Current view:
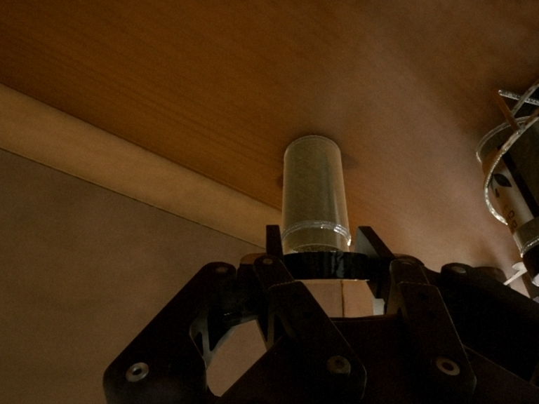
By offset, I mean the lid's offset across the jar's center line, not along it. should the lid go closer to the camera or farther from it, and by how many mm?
farther from the camera, 25.8 mm

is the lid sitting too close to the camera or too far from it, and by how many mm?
too close to the camera, 25.8 mm

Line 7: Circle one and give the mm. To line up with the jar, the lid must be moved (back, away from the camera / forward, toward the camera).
Back, away from the camera, 25.8 mm

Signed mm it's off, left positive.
-3.4 mm

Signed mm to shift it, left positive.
3.4 mm

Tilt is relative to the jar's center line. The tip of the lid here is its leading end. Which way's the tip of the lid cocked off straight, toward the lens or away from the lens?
Toward

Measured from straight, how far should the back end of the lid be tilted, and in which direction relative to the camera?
19.4°, toward the camera
